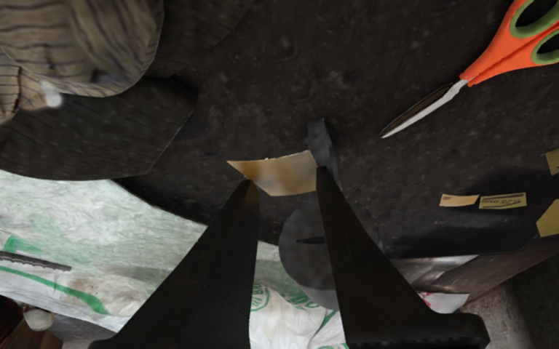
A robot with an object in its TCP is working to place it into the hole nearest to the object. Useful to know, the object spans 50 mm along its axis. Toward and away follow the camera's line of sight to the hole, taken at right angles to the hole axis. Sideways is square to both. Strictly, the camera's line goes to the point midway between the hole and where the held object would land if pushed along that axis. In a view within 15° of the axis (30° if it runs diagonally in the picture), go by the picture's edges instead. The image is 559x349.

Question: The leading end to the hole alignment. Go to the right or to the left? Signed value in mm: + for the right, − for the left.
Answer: 0.7
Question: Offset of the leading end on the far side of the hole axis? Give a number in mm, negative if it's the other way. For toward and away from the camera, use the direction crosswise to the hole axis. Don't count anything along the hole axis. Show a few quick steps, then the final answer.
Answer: Leading end at (299, 192), hole at (326, 239)
Gap along the axis ≈ 21.3 mm
Pushed straight in, it lands at (311, 214)
Its miss has a component of 29.7 px further from the camera
Scale that way ≈ 1.75 px/mm
Offset = 29.7 / 1.75 = 17.0 mm
Answer: 17.0
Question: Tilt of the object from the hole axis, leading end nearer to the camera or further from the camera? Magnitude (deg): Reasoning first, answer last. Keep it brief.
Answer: If it were straight, the object would be seen about 36° from end-on
It's seen about 21° from end-on
Its tail end leans 36 - 21 = 15° nearer to the camera, so its leading end points further from the camera
Answer: 15° further
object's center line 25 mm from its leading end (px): (282, 177)
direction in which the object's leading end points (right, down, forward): [0.32, 0.29, 0.90]
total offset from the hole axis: 16.9 mm
